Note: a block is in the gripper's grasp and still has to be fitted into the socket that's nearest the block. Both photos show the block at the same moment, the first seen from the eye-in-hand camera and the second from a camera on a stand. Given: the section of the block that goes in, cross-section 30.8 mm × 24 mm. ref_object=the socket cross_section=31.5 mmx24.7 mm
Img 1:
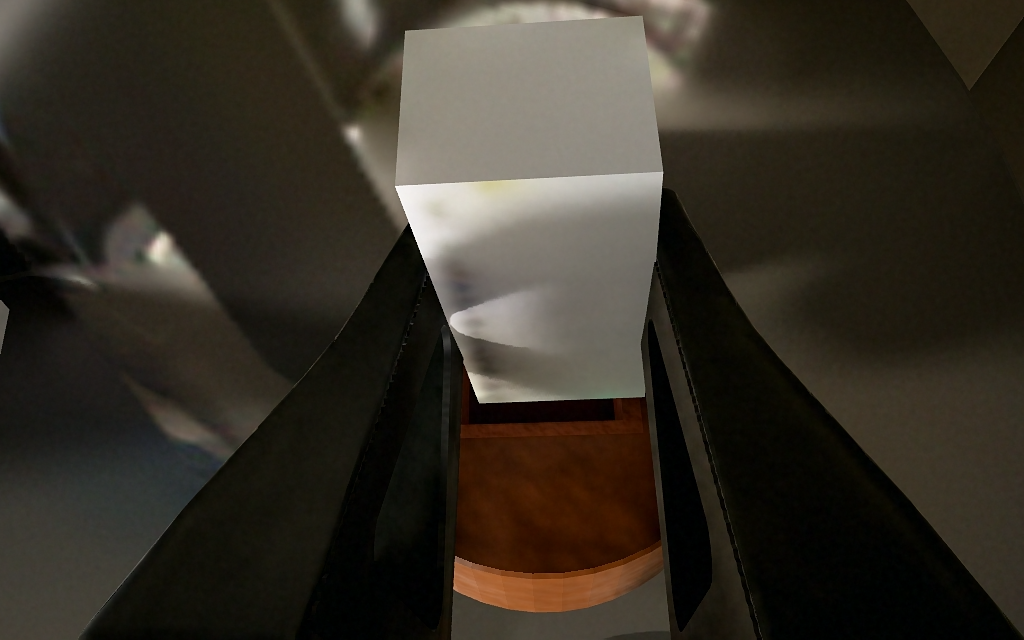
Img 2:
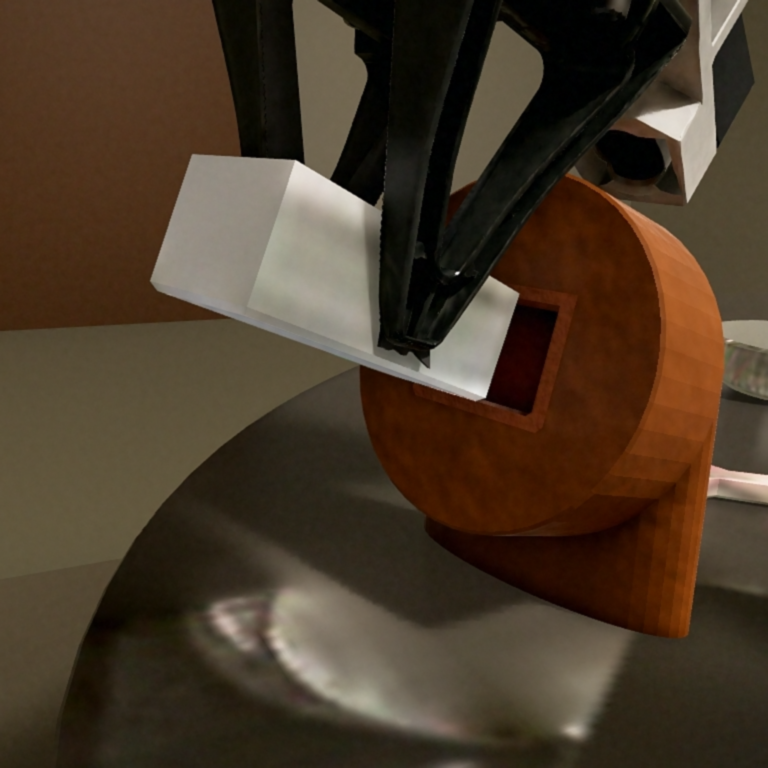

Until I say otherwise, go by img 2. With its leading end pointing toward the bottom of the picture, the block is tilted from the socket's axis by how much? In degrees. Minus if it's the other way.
5
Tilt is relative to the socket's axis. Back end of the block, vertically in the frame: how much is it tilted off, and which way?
5°, up
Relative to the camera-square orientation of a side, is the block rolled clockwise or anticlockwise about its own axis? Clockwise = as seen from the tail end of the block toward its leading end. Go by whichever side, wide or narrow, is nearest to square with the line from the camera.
Anticlockwise
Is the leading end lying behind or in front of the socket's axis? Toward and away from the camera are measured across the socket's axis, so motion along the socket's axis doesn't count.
Behind
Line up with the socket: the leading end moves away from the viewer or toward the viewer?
Toward
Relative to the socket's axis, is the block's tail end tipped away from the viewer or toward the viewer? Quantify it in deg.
Toward, 1°
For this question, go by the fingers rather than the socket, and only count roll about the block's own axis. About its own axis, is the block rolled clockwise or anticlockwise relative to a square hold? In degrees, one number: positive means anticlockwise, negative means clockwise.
1
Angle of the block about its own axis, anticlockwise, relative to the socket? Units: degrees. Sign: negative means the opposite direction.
0
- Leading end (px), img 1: (558, 340)
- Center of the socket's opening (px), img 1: (540, 366)
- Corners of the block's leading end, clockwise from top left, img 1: (479, 289), (633, 282), (644, 397), (478, 403)
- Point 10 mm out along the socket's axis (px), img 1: (539, 341)
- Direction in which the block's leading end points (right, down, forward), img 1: [0.06, 0.45, 0.89]
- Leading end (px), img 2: (446, 335)
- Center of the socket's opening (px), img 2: (488, 348)
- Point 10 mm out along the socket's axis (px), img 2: (460, 340)
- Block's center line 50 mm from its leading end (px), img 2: (279, 260)
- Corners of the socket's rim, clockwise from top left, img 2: (450, 285), (560, 305), (530, 417), (424, 385)
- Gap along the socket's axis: 10.7 mm
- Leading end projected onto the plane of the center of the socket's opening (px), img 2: (476, 343)
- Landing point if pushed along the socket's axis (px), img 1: (557, 367)
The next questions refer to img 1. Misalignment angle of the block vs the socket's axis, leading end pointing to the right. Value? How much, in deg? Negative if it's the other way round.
1
